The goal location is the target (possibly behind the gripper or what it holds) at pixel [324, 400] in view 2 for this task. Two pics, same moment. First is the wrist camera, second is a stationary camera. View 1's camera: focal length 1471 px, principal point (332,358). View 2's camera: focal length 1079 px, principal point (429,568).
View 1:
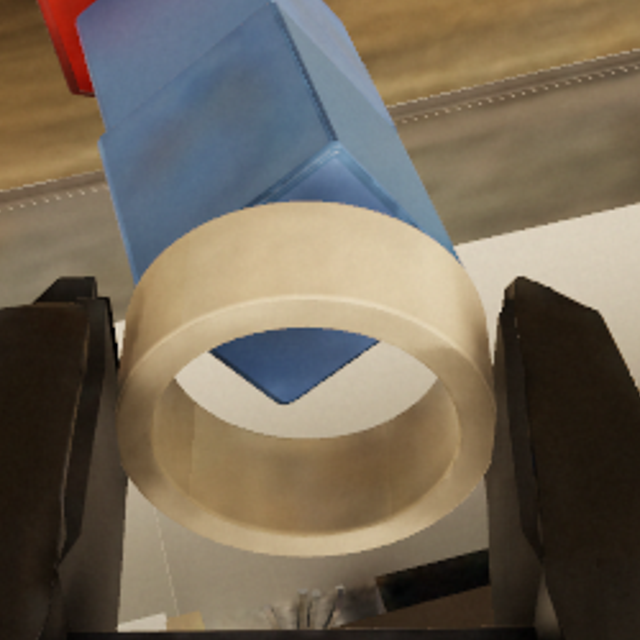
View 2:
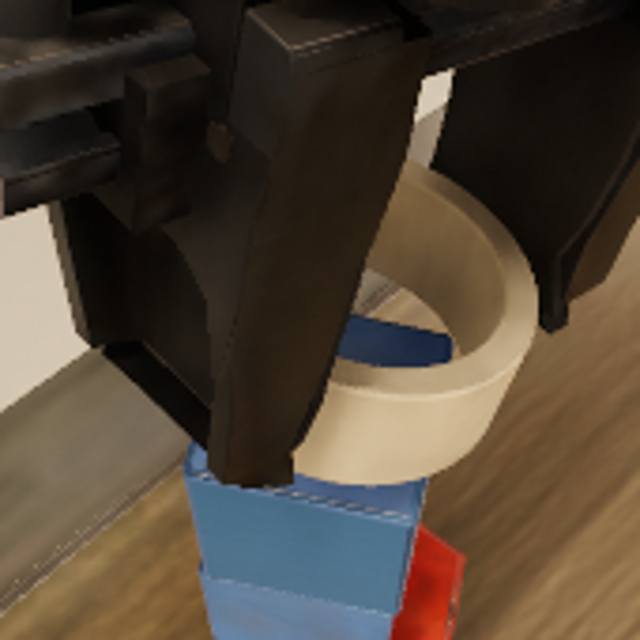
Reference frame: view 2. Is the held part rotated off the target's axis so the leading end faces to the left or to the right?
Left
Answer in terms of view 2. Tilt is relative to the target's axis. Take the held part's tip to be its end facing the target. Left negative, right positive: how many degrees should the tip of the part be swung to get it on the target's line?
11.5°
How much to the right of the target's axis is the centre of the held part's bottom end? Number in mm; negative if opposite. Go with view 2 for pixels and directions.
2
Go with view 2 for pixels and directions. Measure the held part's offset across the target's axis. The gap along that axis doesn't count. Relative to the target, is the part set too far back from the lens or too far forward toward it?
Too far back from the lens, 2 mm.
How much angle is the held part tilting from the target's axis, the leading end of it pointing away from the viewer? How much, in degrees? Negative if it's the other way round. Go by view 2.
-9.3
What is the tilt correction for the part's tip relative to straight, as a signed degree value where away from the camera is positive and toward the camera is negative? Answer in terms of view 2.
+9.3°
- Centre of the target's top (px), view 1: (309,290)
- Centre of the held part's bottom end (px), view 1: (306,340)
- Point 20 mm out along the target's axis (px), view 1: (356,413)
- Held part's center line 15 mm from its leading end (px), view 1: (306,438)
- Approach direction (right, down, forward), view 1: [-0.26, -0.69, 0.67]
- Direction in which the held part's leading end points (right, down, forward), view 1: [-0.01, -0.70, 0.71]
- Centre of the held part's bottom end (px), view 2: (337,353)
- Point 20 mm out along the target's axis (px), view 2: (325,298)
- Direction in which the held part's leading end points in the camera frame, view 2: [-0.29, 0.54, 0.79]
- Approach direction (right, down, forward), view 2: [-0.10, 0.42, 0.90]
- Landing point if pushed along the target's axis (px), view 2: (336,388)
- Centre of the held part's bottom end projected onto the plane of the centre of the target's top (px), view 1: (289,295)
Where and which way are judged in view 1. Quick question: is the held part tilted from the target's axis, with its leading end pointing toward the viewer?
No
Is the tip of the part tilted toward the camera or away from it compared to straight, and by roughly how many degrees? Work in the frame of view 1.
Away from the camera, 4.8°
